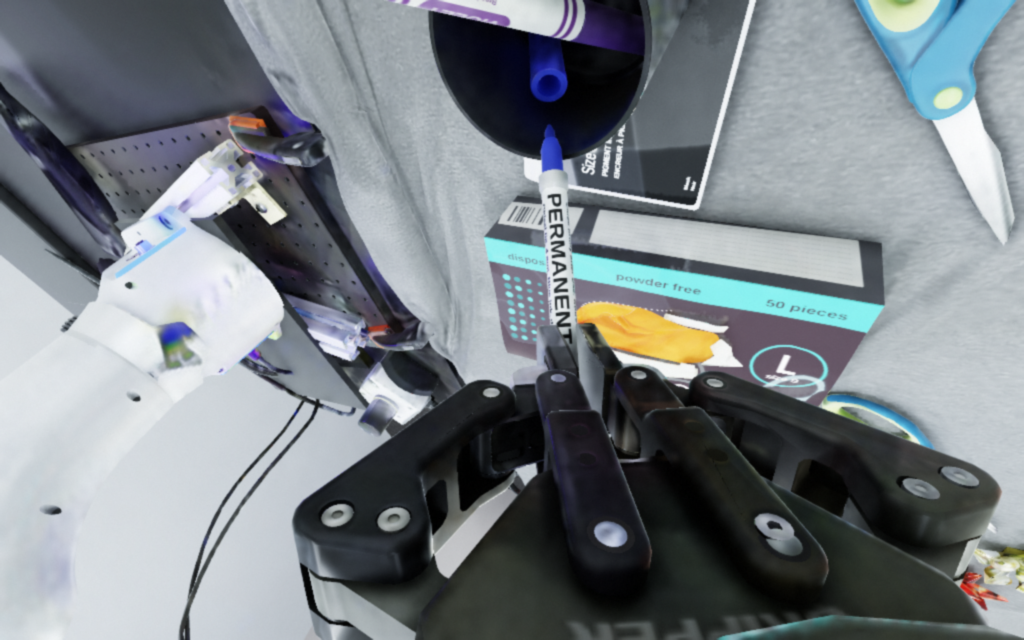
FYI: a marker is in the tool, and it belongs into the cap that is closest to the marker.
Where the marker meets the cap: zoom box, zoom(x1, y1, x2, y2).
zoom(490, 30, 670, 210)
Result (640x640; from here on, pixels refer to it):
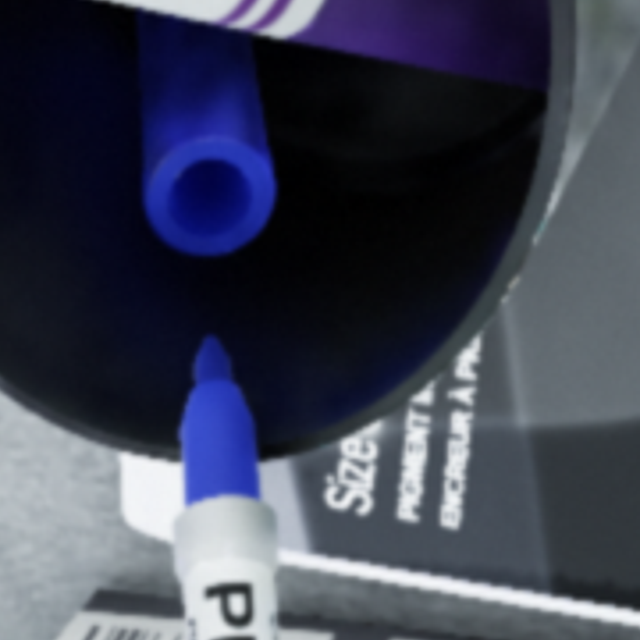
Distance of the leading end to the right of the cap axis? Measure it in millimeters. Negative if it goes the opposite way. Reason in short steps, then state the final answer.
Leading end at [210, 339], cap at [209, 198]
Gap along the axis ≈ 26.2 mm
Pushed straight in, it lands at [197, 200]
Its miss has a component of 12.9 px left
Scale that way ≈ 8.3 px/mm
Offset = 12.9 / 8.3 = 1.6 mm
Final answer: -1.6
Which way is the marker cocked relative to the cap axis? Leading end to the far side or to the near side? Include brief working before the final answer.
If it were straight, the marker would be seen about 37° from end-on
It's seen about 55° from end-on
Its tail end leans 55 - 37 = 18° to the far side, so its leading end points to the near side
Final answer: near side
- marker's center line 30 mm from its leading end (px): [228, 581]
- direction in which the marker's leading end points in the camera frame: [-0.05, -0.97, 0.22]
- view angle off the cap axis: 33°
